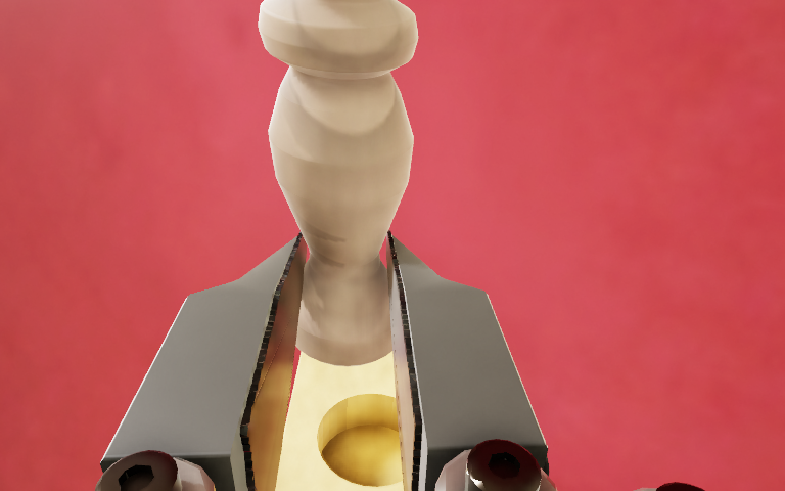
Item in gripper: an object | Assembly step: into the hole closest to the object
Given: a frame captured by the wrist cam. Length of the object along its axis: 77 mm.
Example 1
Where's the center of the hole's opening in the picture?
[373, 436]
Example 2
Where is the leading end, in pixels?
[346, 332]
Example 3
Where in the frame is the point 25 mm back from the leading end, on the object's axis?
[350, 234]
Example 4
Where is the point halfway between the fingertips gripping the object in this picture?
[346, 239]
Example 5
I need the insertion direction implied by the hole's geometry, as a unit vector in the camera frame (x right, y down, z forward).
[-0.07, 0.79, 0.61]
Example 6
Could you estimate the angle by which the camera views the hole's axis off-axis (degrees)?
33
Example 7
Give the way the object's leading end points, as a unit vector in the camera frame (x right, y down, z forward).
[-0.08, 0.80, 0.60]
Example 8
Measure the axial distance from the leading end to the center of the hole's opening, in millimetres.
28.4
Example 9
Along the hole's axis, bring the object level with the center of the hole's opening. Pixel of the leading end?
[344, 414]
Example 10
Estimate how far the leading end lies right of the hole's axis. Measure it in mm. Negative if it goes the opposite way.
-7.2
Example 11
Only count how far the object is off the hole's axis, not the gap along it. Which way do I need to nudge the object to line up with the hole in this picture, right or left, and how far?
Right, 7.2 mm
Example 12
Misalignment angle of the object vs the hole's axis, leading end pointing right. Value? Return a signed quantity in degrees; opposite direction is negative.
0
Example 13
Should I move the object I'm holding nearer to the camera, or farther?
I should move it nearer.
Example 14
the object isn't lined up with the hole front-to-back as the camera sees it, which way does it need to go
forward, toward the camera
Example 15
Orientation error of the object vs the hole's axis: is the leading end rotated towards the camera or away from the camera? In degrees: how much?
0°
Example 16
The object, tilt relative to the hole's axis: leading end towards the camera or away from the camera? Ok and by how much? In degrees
0°
